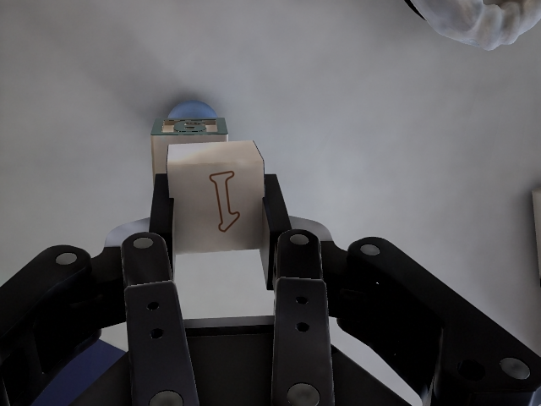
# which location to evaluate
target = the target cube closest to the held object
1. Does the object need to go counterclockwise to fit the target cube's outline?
No
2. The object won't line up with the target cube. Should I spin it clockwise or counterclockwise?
Spin it 2° clockwise.
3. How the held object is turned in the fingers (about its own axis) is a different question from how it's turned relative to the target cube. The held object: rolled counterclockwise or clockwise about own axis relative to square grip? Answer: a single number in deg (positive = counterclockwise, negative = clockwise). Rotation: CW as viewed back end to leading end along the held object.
3
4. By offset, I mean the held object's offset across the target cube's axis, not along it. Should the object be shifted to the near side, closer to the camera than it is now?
No
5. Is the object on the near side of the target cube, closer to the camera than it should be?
Yes
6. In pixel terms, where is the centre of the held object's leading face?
(213, 182)
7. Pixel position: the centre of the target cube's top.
(190, 172)
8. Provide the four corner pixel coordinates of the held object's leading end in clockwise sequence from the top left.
(167, 143), (253, 139), (255, 217), (174, 223)
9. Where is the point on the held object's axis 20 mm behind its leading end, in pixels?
(215, 199)
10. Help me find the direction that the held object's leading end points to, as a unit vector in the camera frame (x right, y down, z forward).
[-0.13, -0.32, 0.94]
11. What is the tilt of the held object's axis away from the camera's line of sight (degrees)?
17
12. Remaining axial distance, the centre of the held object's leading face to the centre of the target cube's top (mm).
16.1 mm
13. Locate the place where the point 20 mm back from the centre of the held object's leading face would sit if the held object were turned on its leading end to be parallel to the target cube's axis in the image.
(214, 200)
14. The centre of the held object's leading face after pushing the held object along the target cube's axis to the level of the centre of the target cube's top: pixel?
(212, 169)
